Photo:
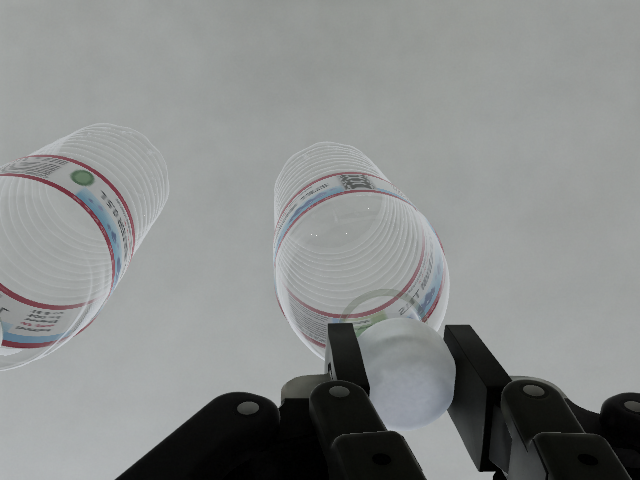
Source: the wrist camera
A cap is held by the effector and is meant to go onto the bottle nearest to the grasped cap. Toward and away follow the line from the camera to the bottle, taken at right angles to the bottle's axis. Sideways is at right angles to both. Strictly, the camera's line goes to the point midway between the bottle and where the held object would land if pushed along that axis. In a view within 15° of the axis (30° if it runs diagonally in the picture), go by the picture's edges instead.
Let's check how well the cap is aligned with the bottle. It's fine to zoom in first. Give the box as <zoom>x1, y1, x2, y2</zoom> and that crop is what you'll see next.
<zoom>280, 260, 470, 450</zoom>
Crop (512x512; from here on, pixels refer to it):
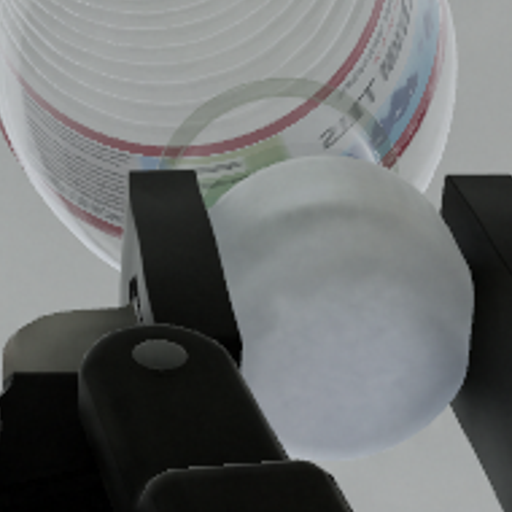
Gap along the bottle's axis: 6.5 mm

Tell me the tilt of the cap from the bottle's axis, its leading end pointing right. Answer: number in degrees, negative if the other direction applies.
0

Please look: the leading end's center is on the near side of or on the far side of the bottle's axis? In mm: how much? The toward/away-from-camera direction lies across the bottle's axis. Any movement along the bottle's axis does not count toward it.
Far side, 1.9 mm

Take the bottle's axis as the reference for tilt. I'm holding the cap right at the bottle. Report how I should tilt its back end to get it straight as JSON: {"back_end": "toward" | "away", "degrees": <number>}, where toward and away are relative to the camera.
{"back_end": "away", "degrees": 5}

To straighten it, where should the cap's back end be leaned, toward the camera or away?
It should be leaned away from the camera.
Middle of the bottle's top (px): (294, 240)
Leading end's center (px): (317, 284)
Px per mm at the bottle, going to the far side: 8.4
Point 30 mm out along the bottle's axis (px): (361, 405)
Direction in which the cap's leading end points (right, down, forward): [-0.05, -0.24, 0.97]
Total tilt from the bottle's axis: 5°
